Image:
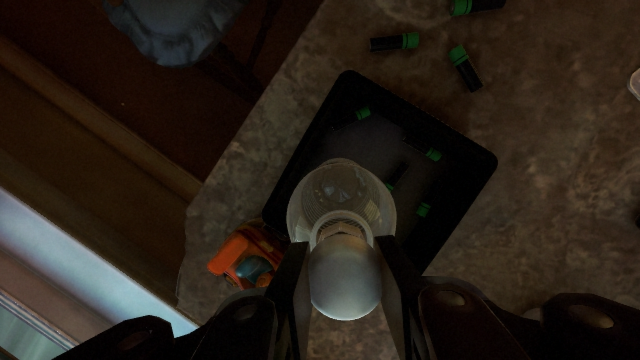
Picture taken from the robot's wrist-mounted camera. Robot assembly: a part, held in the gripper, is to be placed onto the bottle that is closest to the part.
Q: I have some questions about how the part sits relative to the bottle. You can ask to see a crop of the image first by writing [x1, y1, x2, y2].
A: [260, 160, 400, 300]
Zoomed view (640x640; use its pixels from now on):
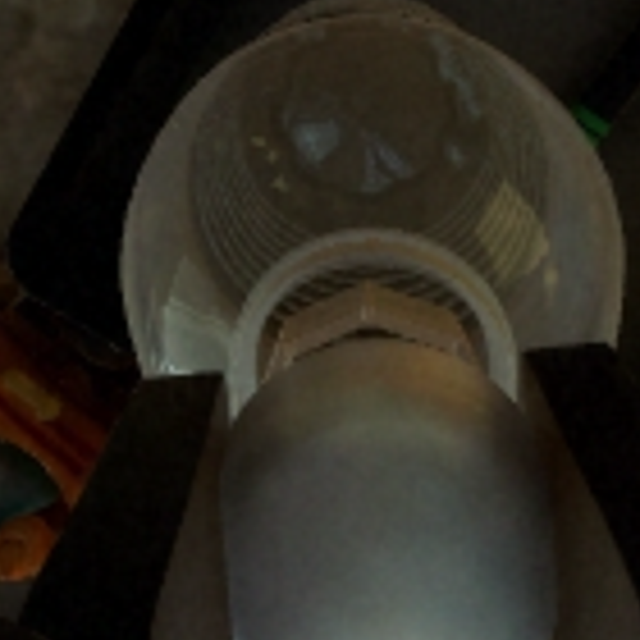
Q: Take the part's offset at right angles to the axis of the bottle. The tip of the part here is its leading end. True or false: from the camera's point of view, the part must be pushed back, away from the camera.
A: False
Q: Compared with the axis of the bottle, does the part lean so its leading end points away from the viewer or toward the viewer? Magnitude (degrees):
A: 1° away
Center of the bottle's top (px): [374, 429]
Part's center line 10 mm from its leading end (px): [385, 565]
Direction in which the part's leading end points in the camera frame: [0.05, -0.11, 0.99]
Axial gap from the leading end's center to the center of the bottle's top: 6.9 mm
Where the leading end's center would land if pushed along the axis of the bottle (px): [378, 462]
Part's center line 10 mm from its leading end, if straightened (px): [383, 567]
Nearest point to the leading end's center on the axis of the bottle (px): [375, 465]
